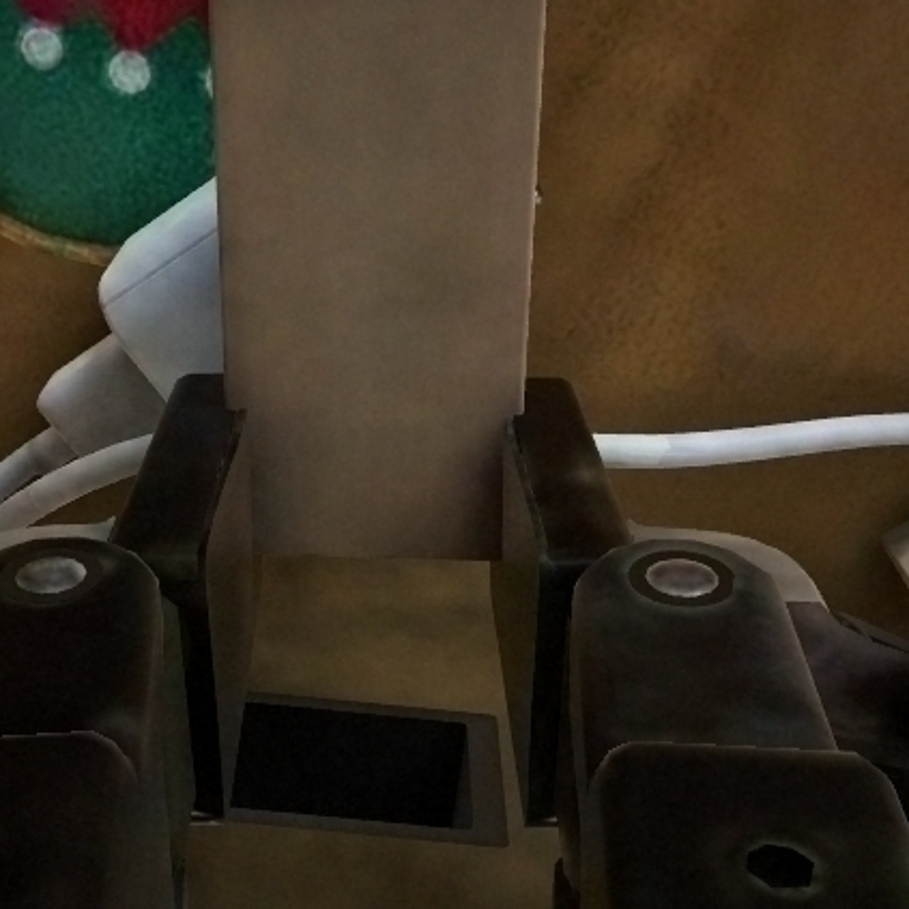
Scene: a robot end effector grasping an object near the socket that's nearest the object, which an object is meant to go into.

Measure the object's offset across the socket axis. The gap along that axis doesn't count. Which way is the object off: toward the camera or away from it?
Toward the camera, 2.4 mm.

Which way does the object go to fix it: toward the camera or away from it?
Away from the camera, 2.4 mm.

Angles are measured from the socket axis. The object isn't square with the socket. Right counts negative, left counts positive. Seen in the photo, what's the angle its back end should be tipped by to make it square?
-5.2°

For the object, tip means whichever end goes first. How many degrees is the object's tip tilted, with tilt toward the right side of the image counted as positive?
5.2°

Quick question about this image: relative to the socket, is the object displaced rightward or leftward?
It's displaced rightward.

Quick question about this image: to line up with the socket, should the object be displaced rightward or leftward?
It should be displaced leftward.

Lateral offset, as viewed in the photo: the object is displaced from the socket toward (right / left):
Right

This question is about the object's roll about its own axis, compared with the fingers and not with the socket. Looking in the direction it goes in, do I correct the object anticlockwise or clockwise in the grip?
anticlockwise

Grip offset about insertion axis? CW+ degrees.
+2.7°
